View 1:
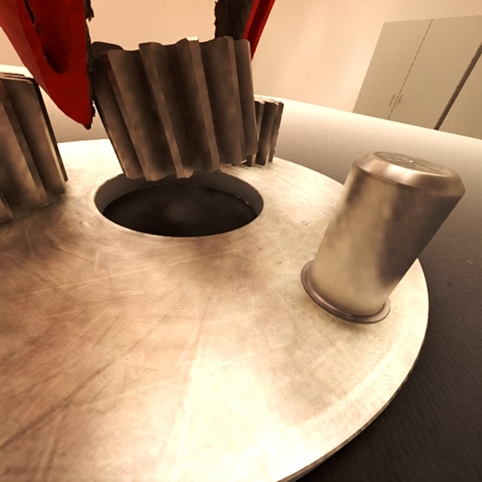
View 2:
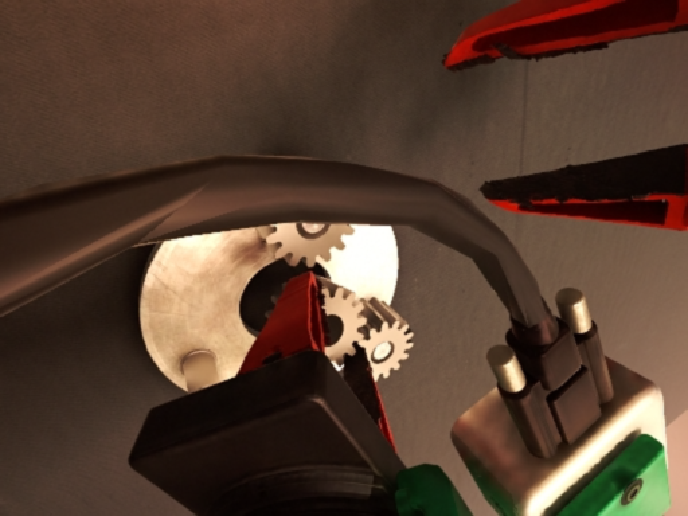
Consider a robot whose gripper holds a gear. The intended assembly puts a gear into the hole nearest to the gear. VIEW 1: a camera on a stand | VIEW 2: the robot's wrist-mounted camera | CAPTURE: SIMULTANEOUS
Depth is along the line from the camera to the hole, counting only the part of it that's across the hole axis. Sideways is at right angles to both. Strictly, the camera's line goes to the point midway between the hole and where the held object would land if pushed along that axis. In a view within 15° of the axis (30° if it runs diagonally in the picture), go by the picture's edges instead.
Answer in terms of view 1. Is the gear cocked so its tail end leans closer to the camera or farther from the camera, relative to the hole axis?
farther
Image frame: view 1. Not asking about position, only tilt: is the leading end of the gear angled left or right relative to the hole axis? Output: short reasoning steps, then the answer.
Leading end at x=192, y=157
20 mm back along its center line: x=175, y=82
If it were straight, that would be at x=193, y=82
The difference has a component of 18.7 px left
At about 3.84 px/mm, that's 18.7 / 3.84 = 4.9 mm
Its tail end leans asin(4.9 / 20) = 14° that way, so its leading end points right
Answer: right
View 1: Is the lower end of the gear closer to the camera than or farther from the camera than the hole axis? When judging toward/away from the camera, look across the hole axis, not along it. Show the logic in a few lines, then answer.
View 1: leading end at x=192, y=157, hole at x=185, y=192
View 2: leading end at x=303, y=313, hole at x=288, y=301
Let g be the gap along the axis, d the offset away from view 1's camera, and s the offset to the right in view 1
s ≈ 2.4 mm
In view 1 it looks 10.8 mm out along the axis: 0.91 g + 0.41 d - 0.01 s = 10.8
In view 2 it looks 3.0 mm across the axis (right is positive): 0.82 d - 0.58 s = 3.0
Solving: g = 9.5 mm, d = 5.4 mm
Answer: farther
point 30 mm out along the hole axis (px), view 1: x=184, y=79
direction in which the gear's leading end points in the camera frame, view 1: [0.13, 0.82, 0.55]
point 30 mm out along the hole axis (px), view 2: x=310, y=334
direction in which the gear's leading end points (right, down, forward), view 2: [-0.54, -0.19, 0.82]
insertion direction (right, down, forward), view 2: [-0.45, -0.43, 0.78]
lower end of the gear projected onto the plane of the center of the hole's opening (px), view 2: x=297, y=304
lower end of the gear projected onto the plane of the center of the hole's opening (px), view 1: x=192, y=185
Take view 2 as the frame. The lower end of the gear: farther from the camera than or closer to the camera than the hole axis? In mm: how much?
farther, 5.0 mm
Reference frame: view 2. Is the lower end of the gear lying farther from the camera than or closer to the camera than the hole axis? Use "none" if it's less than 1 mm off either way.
farther
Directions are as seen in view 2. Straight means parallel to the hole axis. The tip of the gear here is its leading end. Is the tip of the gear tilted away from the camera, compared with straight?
Yes
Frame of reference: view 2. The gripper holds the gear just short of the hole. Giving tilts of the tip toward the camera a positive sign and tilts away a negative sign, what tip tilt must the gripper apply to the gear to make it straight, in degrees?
+9°
